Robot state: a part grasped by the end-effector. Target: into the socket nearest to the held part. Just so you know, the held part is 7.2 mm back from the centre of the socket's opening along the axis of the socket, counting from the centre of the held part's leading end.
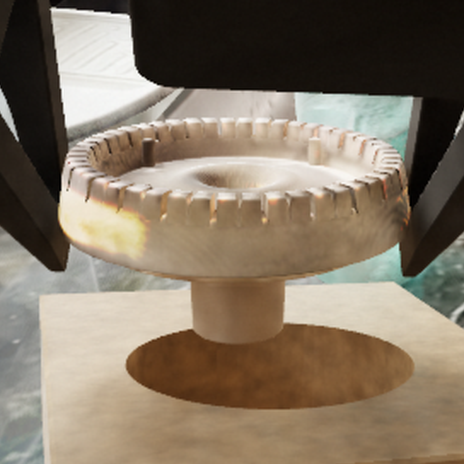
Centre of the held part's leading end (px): (238, 326)
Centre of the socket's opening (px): (271, 360)
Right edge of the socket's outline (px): (413, 361)
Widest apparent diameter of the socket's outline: 289 px
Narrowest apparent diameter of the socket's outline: 87 px
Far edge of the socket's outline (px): (270, 322)
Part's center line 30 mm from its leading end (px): (237, 189)
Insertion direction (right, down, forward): [-0.04, 0.98, 0.19]
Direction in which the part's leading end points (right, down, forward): [-0.04, 0.95, 0.32]
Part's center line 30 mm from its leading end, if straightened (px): (240, 185)
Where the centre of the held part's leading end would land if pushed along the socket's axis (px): (237, 359)
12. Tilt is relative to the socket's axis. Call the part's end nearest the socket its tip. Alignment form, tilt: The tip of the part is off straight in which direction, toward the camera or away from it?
The tip is off straight by 7.9° away from the camera.
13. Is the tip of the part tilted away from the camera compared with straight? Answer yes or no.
yes
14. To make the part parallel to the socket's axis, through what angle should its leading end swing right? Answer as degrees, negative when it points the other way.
-0.9
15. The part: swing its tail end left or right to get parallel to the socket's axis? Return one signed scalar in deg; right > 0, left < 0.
0.9
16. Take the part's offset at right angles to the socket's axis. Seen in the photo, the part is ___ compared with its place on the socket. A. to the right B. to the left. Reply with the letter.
B
